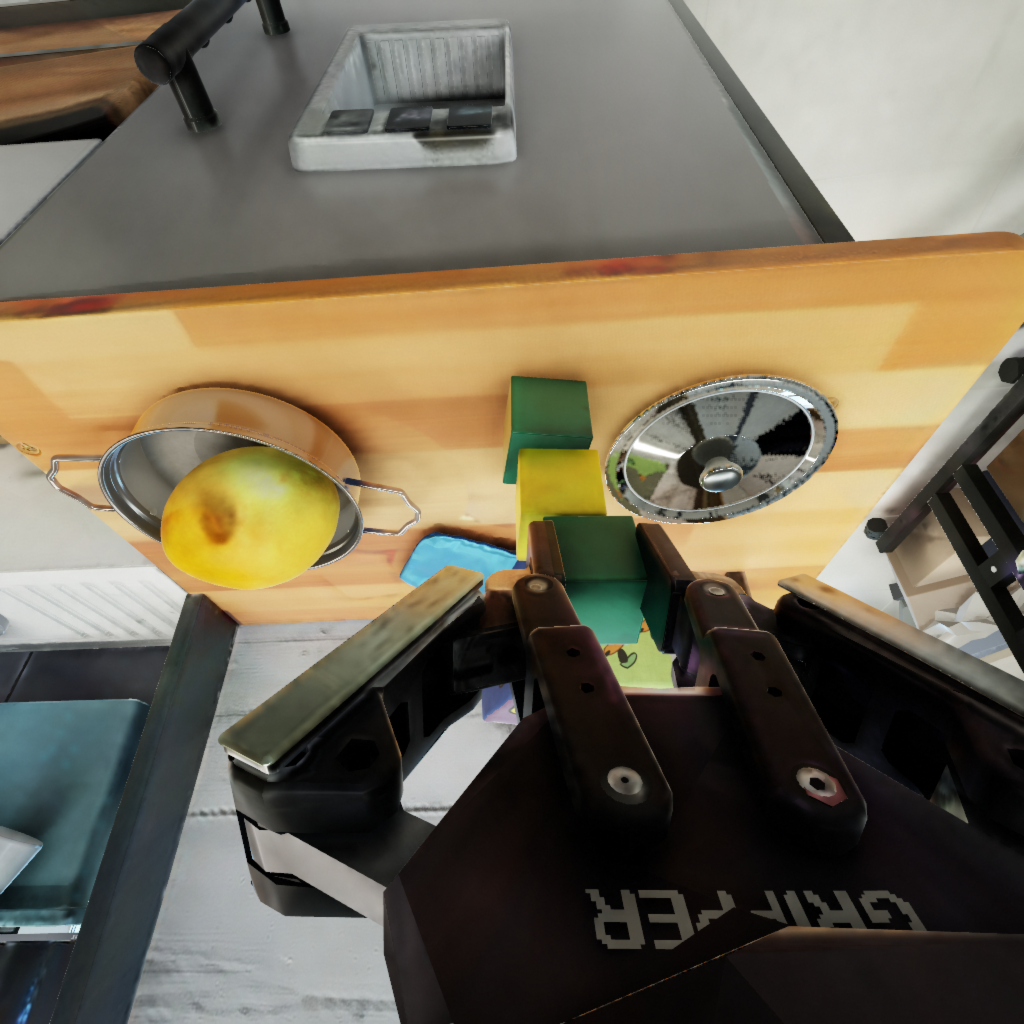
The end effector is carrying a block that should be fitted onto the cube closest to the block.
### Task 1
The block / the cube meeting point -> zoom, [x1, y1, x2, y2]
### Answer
[480, 470, 700, 690]
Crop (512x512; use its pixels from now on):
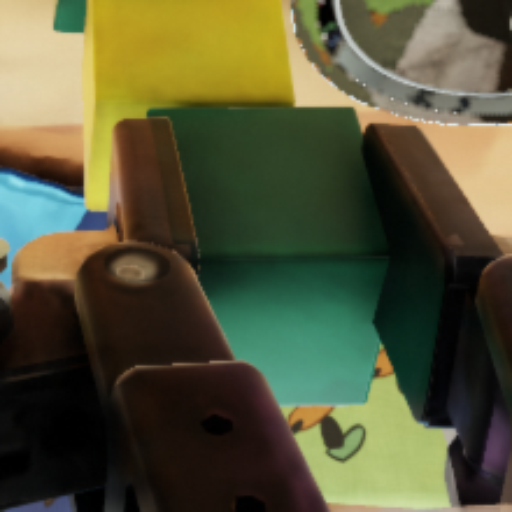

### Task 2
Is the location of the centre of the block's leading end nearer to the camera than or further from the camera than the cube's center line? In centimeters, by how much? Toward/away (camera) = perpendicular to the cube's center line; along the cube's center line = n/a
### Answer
0.3 cm nearer

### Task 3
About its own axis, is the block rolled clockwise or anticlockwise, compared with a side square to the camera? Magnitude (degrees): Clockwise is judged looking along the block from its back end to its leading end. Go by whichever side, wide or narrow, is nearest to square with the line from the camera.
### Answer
13.3° clockwise

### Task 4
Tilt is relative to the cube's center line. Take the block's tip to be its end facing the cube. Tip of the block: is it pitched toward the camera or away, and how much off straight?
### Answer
Away, 15.9°

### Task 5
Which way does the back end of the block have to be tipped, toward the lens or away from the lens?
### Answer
Away from the lens

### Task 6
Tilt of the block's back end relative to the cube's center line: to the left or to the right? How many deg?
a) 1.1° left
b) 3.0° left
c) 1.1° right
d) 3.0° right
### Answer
d

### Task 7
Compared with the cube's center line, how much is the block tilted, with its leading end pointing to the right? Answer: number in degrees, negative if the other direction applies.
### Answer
-3.0
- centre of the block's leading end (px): [241, 182]
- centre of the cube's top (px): [184, 161]
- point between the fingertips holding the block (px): [262, 177]
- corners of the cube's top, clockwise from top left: [97, 99], [299, 104], [261, 216], [83, 213]
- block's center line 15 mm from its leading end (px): [255, 257]
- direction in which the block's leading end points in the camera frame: [-0.03, -0.62, 0.78]
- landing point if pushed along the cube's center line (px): [237, 146]
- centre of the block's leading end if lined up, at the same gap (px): [187, 198]
